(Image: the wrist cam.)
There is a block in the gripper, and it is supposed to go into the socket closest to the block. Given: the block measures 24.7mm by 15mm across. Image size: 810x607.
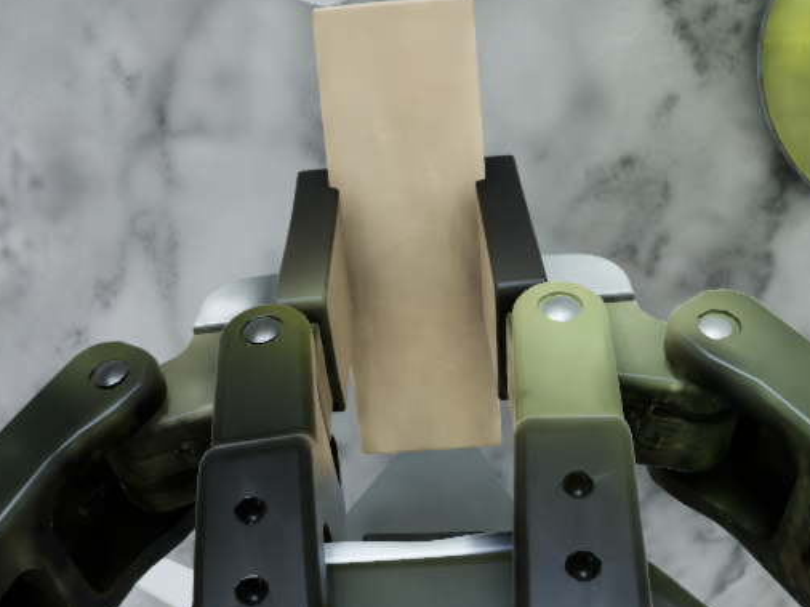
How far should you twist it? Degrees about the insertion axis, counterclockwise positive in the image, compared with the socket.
-2.6
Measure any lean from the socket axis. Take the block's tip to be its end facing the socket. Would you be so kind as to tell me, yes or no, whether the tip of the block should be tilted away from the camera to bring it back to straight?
No
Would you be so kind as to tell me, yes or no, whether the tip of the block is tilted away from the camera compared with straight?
Yes
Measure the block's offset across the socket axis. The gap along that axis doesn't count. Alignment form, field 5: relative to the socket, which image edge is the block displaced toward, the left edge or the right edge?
Right edge
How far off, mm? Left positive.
-2.7 mm
